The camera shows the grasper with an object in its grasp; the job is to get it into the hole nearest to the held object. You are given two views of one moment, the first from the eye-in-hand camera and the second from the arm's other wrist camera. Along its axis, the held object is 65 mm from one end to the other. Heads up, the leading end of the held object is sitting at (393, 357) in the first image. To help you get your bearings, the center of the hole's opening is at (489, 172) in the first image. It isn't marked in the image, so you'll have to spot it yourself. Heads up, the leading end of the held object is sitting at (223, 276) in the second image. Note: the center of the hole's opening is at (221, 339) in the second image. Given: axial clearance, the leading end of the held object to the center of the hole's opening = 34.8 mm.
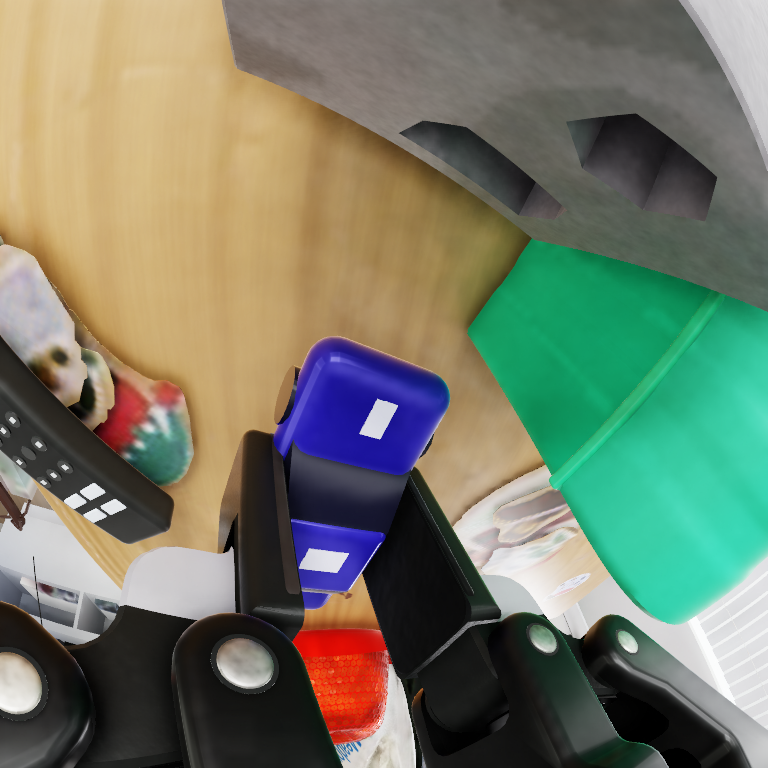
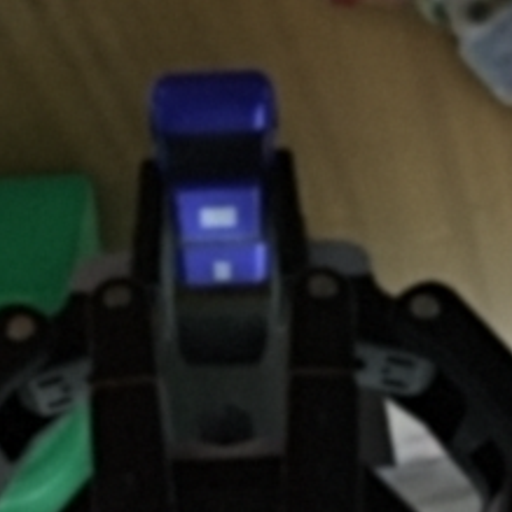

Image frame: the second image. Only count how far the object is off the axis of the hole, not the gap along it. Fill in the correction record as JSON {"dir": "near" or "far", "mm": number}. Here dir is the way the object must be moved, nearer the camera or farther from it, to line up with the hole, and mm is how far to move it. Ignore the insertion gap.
{"dir": "far", "mm": 2.8}
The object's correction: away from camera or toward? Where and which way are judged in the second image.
Away from the camera.
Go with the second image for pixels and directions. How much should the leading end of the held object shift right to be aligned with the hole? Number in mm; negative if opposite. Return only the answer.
-0.9
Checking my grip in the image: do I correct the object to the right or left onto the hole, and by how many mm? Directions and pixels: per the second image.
Left, 0.9 mm
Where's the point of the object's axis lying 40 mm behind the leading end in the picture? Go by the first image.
(305, 531)
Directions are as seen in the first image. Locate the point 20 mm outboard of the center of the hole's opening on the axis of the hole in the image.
(434, 274)
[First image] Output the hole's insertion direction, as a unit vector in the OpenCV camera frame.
[0.46, -0.85, -0.27]
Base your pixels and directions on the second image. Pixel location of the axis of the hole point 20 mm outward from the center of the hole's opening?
(220, 301)
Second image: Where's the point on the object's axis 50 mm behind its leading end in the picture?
(214, 131)
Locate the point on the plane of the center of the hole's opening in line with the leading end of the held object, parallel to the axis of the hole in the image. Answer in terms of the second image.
(224, 347)
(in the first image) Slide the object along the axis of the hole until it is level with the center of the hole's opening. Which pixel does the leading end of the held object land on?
(495, 168)
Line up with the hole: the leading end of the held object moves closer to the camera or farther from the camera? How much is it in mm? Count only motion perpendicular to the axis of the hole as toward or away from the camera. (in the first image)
farther, 2.9 mm
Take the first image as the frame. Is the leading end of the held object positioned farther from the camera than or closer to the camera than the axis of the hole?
closer
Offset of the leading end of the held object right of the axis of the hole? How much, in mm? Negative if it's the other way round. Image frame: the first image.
0.5
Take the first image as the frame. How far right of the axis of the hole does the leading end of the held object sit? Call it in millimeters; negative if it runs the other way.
0.5
